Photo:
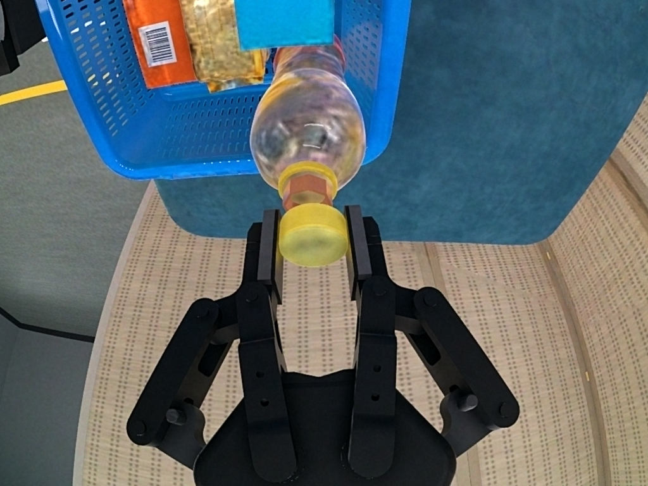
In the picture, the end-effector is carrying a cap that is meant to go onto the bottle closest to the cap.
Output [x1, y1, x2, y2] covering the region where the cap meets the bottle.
[230, 140, 360, 270]
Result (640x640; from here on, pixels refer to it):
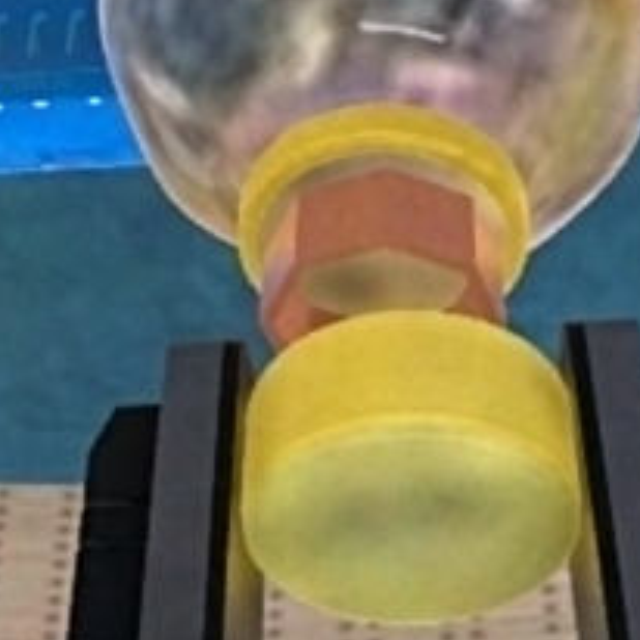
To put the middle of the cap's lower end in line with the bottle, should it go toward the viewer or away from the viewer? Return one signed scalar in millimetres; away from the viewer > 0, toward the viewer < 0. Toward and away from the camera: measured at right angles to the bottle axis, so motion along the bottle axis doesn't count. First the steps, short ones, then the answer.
Leading end at (409, 415), bottle at (383, 325)
Gap along the axis ≈ 14.6 mm
Pushed straight on, it lands at (408, 299)
Its miss has a component of 25.9 px toward the viewer
Scale that way ≈ 7.11 px/mm
Offset = 25.9 / 7.11 = 3.6 mm
Answer: 3.6
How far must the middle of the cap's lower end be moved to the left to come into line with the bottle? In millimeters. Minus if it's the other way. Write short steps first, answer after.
Leading end at (409, 415), bottle at (383, 325)
Gap along the axis ≈ 14.6 mm
Pushed straight on, it lands at (408, 299)
Its miss has a component of 25.5 px to the right
Scale that way ≈ 10.31 px/mm
Offset = 25.5 / 10.31 = 2.5 mm
Answer: 2.5
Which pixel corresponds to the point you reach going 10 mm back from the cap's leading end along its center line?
(411, 503)
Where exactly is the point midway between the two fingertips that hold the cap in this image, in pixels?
(409, 445)
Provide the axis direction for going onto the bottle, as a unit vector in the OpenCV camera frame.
[-0.03, -0.80, 0.60]
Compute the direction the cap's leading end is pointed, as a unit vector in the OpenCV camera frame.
[-0.03, -0.80, 0.60]
